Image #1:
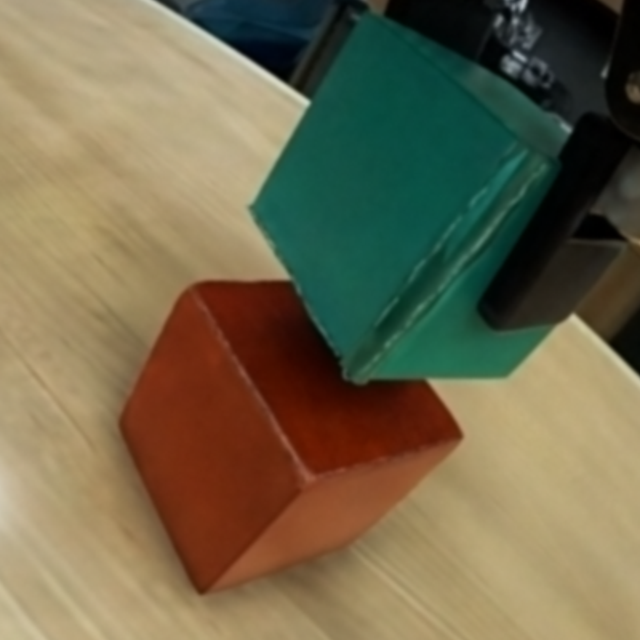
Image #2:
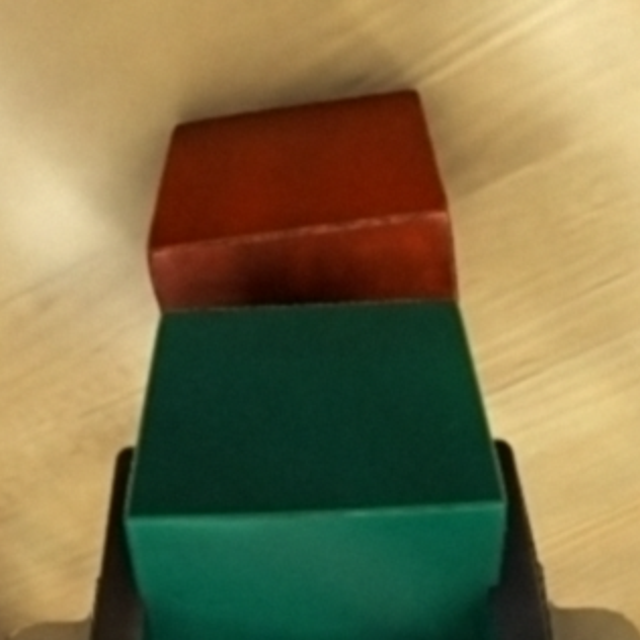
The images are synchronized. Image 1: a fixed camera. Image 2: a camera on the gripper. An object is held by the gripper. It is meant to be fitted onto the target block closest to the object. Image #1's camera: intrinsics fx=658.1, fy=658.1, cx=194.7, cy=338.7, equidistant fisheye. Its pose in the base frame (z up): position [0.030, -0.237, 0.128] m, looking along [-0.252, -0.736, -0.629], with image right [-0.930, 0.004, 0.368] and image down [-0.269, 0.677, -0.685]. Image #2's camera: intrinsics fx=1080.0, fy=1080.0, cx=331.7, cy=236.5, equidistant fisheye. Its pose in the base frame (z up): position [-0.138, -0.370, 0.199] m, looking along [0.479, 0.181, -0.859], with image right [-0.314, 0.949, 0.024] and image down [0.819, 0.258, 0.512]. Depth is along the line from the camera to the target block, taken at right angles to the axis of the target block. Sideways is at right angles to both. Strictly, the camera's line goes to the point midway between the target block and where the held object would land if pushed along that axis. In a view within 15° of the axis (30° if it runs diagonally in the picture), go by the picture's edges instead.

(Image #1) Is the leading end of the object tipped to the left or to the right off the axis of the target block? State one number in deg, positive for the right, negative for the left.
-1
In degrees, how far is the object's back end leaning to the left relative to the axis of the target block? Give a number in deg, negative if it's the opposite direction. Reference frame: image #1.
-1
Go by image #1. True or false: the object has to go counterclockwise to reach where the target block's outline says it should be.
True.
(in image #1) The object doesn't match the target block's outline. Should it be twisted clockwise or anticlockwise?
anticlockwise
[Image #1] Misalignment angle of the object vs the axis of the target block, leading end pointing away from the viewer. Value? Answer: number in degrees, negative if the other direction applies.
-1
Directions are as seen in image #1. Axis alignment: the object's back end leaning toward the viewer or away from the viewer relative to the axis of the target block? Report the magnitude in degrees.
Away, 1°
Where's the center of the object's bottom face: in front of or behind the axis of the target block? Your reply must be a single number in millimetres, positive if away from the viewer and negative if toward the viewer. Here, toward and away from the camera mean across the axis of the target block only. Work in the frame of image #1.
0.5
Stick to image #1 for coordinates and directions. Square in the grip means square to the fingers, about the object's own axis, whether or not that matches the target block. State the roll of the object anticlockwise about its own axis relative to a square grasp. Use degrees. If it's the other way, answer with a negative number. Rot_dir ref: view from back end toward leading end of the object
2
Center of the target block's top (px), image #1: (335, 359)
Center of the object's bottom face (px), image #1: (380, 296)
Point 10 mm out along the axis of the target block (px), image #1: (359, 326)
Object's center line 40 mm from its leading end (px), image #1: (500, 129)
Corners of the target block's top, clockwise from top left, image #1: (184, 277), (351, 277), (471, 435), (308, 484)
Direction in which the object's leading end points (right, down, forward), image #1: [-0.39, 0.68, 0.62]
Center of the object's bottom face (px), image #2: (316, 422)
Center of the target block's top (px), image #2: (317, 355)
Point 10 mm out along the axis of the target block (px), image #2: (318, 392)
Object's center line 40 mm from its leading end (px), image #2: (322, 614)
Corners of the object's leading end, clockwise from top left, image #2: (157, 307), (462, 294), (452, 518), (190, 529)
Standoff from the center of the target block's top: 18.0 mm
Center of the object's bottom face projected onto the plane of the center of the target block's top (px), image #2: (314, 354)
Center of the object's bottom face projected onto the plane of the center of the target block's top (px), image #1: (335, 358)
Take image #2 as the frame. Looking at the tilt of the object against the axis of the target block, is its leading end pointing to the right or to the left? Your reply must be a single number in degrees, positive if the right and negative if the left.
0
